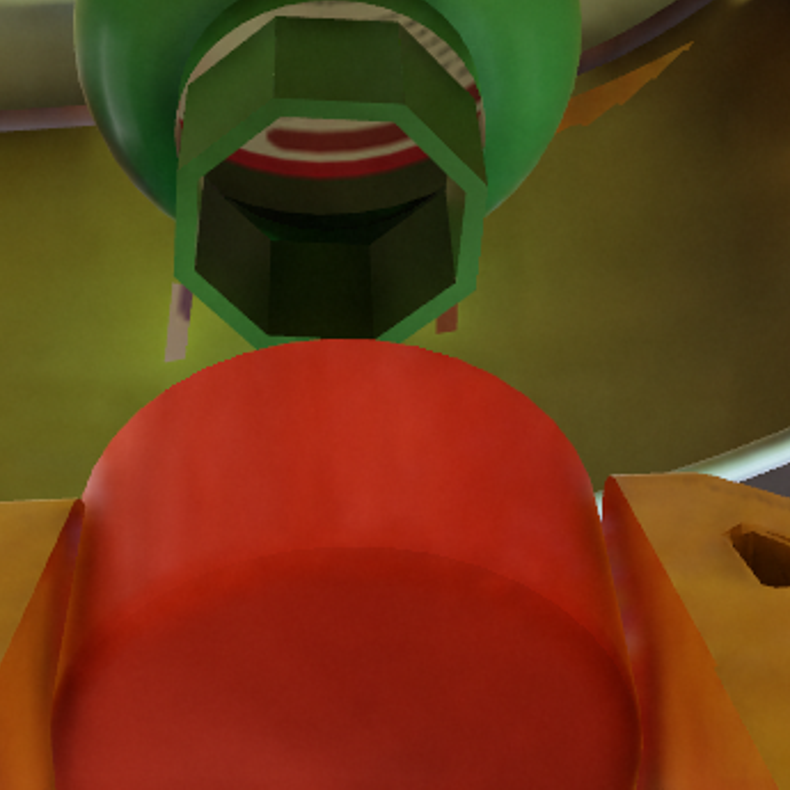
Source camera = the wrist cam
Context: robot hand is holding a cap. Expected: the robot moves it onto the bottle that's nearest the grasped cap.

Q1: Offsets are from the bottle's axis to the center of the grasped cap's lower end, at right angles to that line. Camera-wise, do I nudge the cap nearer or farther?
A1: farther
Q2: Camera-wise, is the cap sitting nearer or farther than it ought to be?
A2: nearer
